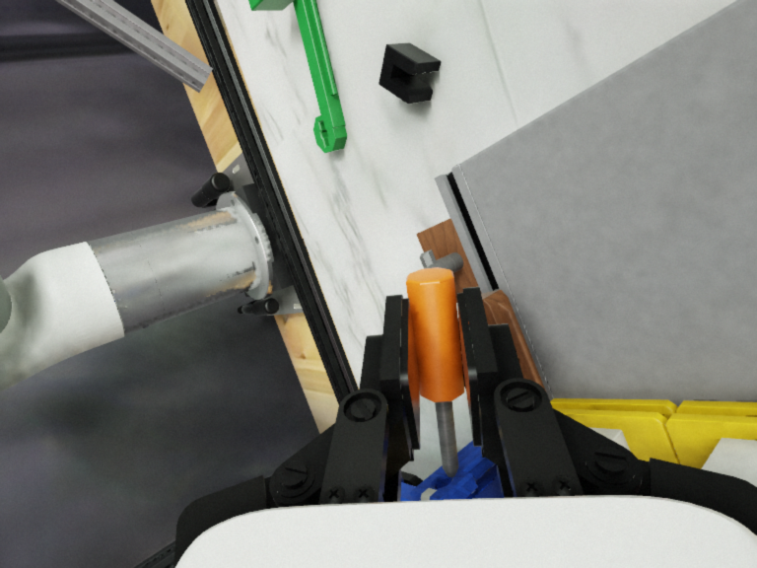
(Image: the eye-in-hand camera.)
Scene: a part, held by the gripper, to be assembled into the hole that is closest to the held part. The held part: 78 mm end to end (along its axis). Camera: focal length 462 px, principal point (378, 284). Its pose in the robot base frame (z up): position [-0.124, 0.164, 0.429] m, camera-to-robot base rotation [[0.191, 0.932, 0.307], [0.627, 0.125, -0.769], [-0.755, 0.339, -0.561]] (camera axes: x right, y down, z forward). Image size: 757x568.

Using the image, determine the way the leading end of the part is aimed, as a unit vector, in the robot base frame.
[1.00, -0.03, 0.05]
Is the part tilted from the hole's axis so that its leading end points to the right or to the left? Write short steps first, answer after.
Leading end at (451, 475)
50 mm back along its center line: (438, 353)
If it were straight, that would be at (400, 350)
The difference has a component of 32.0 px to the right
At about 2.86 px/mm, that's 32.0 / 2.86 = 11.2 mm
Its tail end leans asin(11.2 / 50) = 13° that way, so its leading end points to the left
Answer: Left
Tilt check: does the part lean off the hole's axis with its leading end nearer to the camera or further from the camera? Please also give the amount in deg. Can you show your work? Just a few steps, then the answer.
If it were straight, the part would be seen about 64° from end-on
It's seen about 49° from end-on
Its tail end leans 64 - 49 = 15° nearer to the camera, so its leading end points further from the camera
Answer: Further, 15°
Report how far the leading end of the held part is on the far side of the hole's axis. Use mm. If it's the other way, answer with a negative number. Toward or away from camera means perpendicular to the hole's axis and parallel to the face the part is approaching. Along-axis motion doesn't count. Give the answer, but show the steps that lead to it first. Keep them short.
Leading end at (451, 475), hole at (441, 481)
Gap along the axis ≈ 2.9 mm
Pushed straight in, it lands at (454, 482)
Its miss has a component of 5.8 px nearer to the camera
Scale that way ≈ 1.33 px/mm
Offset = 5.8 / 1.33 = 4.4 mm
Answer: -4.4
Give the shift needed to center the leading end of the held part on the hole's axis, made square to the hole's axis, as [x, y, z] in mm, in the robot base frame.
[1.9, -5.6, 1.1]
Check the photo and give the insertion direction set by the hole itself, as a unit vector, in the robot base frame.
[0.95, 0.32, 0.00]
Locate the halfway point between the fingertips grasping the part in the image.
(436, 326)
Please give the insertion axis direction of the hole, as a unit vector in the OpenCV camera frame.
[0.38, 0.92, 0.04]
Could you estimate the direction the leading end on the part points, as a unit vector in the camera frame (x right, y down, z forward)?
[0.14, 0.94, 0.30]
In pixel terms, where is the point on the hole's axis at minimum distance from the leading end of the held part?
(439, 474)
